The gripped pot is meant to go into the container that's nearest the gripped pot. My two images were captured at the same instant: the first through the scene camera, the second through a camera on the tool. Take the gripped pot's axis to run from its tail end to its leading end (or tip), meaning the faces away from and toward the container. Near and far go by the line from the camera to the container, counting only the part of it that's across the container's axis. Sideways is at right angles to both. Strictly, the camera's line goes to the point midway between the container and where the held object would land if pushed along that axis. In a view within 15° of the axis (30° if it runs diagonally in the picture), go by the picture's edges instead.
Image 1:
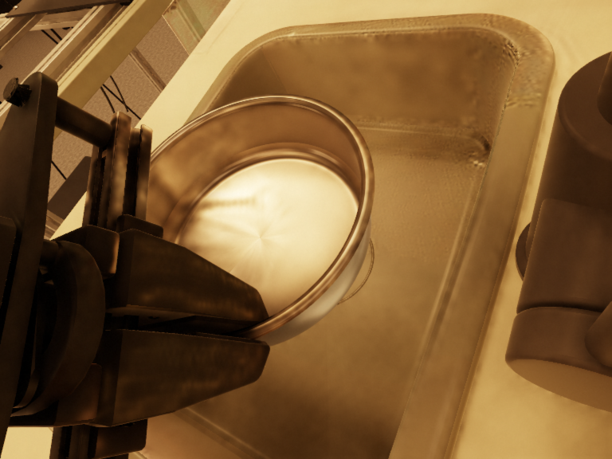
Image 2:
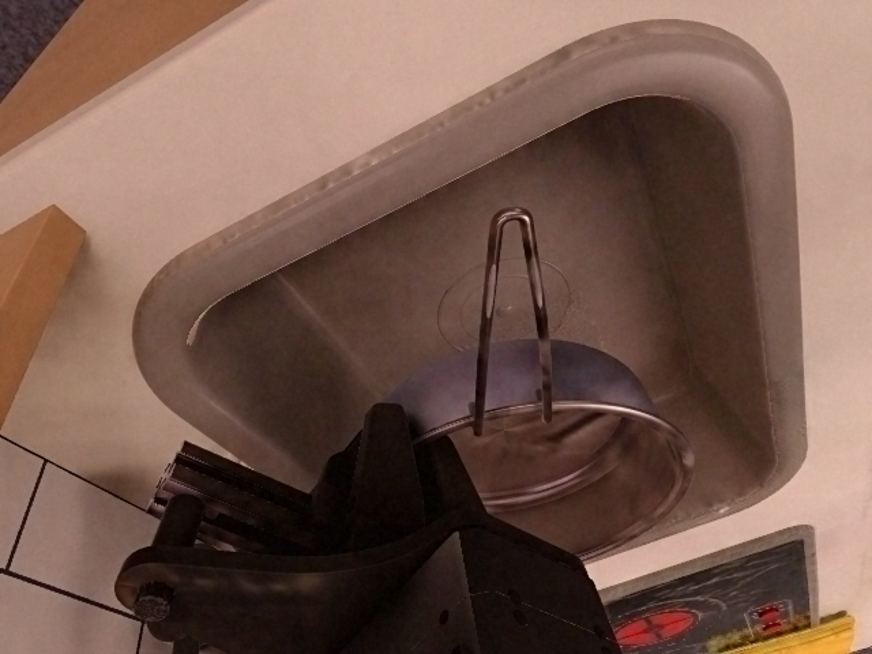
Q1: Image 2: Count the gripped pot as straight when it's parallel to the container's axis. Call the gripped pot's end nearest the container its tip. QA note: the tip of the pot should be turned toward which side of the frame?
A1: Left

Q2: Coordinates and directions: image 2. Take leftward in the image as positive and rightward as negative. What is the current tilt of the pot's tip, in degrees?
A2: -2°

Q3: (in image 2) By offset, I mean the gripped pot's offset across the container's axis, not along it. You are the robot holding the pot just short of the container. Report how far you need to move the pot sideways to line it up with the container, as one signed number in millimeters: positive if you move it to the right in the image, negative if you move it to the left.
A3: +11.6 mm

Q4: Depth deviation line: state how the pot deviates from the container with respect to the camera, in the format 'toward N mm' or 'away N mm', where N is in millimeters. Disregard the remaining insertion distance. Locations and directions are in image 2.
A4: toward 23.3 mm

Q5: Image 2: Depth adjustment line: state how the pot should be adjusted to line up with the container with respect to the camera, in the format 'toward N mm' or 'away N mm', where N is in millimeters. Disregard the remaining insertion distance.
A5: away 23.3 mm

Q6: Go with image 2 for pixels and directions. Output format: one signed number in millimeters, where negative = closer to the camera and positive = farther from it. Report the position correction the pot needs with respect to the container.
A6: 23.3
